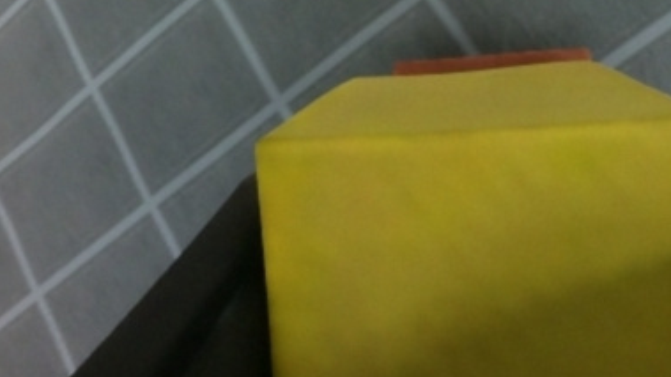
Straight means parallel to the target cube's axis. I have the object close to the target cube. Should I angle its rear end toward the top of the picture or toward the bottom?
Top
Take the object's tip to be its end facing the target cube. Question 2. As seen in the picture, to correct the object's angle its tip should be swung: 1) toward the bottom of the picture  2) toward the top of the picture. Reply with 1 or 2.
1
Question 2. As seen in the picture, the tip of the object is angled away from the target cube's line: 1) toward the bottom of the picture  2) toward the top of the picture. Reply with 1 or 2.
2
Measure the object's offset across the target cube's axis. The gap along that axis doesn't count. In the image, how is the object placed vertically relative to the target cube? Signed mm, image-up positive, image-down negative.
-2.1 mm
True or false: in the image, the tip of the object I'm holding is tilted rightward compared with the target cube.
False
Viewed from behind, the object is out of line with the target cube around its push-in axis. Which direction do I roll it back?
Counterclockwise
